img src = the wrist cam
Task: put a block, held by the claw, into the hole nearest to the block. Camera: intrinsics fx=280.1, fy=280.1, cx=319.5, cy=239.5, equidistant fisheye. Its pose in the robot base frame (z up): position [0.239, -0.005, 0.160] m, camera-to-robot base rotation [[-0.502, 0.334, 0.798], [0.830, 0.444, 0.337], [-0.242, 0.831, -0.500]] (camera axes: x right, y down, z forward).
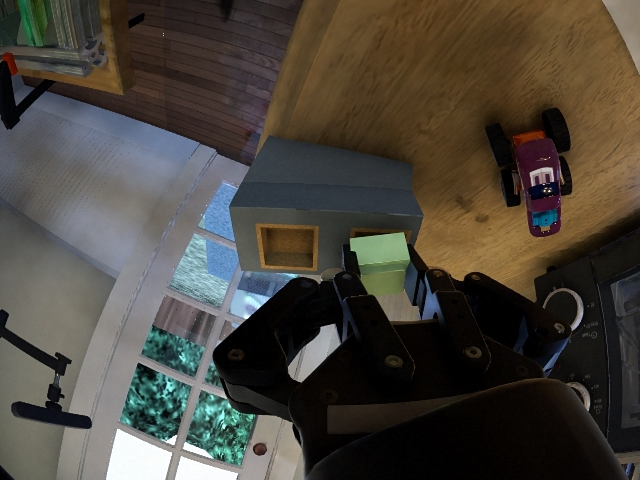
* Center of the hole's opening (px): (377, 252)
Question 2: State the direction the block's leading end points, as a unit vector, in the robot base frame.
[0.25, -0.12, -0.96]
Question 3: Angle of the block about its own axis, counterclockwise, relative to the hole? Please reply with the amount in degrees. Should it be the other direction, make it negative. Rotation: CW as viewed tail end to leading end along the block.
+12
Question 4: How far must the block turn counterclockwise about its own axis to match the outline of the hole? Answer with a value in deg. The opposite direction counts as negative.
-12
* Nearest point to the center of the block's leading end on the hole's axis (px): (378, 257)
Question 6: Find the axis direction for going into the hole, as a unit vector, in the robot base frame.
[0.39, 0.00, -0.92]
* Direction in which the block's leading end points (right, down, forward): [0.01, -0.77, 0.64]
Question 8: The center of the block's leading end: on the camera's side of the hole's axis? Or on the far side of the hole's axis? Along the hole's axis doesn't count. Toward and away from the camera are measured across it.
Camera's side
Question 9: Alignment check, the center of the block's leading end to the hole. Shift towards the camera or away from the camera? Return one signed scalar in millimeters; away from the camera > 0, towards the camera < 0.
+4.8
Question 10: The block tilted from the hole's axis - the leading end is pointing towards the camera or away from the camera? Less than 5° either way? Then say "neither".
Towards
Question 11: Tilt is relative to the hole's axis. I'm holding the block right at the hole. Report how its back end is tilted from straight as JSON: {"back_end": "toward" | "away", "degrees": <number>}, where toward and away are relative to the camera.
{"back_end": "away", "degrees": 11}
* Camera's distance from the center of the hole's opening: 18.0 cm
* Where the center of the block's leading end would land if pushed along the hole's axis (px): (376, 246)
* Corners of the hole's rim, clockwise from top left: (355, 231), (407, 233), (396, 270), (349, 269)
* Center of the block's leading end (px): (377, 251)
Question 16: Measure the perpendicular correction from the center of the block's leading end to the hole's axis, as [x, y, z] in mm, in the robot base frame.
[3.1, 3.4, 1.3]
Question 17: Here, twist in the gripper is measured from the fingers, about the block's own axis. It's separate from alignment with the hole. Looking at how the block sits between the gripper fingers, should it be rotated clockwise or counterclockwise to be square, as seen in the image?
Clockwise
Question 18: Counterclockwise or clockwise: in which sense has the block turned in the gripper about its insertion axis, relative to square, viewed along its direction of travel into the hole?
Counterclockwise
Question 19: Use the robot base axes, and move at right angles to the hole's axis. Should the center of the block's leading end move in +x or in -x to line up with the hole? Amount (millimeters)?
3.1 mm +x
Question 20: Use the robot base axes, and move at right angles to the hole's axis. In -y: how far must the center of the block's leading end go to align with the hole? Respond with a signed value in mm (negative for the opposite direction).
-3.4
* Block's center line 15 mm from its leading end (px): (380, 271)
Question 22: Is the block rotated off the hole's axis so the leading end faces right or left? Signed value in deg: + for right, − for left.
+2
